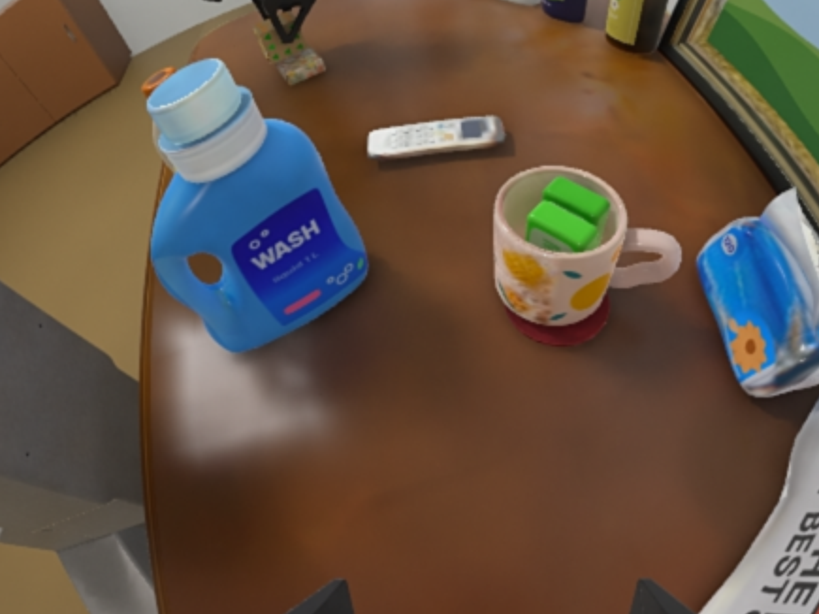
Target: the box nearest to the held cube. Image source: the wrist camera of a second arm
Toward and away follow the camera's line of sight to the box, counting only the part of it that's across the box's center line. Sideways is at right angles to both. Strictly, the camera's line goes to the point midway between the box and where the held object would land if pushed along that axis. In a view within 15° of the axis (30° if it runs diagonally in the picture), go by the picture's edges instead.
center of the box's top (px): [294, 55]
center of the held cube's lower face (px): [285, 51]
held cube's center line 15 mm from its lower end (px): [282, 43]
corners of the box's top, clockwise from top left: [268, 52], [301, 37], [322, 59], [286, 75]
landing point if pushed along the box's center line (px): [286, 54]
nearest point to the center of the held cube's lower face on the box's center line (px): [293, 52]
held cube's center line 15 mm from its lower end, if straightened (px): [282, 43]
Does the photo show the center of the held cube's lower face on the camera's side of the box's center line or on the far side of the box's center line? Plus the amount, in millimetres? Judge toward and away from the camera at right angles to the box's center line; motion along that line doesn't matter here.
Unclear from this view: probably between 10 mm to the camera's side and 19 mm to the far side. A closer look or another angle would help.
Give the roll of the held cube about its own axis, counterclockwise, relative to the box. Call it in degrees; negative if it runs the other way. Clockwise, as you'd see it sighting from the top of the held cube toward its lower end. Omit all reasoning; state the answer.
0
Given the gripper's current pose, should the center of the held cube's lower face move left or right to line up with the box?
right
